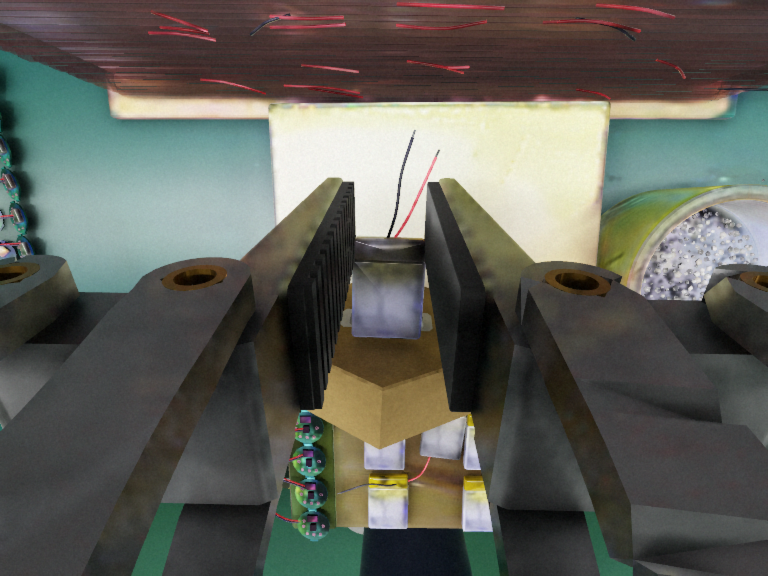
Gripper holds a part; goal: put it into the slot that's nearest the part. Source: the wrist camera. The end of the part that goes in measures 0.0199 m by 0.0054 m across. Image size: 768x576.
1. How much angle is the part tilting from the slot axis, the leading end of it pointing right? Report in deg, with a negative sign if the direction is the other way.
1

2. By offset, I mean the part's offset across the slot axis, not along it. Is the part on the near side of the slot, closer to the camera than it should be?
Yes

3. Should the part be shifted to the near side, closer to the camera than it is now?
No

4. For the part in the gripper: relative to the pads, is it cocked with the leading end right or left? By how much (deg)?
Left, 2 degrees

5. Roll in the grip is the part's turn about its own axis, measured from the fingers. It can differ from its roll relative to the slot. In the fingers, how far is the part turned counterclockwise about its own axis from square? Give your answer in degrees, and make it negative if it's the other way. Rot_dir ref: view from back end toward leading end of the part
0

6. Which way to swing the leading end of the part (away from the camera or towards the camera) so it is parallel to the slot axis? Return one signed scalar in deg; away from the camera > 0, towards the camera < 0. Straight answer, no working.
9

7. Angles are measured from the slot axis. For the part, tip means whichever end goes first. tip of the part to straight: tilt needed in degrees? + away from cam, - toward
+9°
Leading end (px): [386, 335]
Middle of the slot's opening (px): [386, 319]
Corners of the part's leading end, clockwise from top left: [352, 330], [419, 332], [420, 340], [351, 338]
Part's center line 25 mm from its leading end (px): [389, 252]
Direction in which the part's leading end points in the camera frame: [-0.04, 0.94, 0.33]
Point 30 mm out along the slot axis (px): [391, 230]
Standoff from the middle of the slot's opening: 1.7 mm
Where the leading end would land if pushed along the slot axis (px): [385, 340]
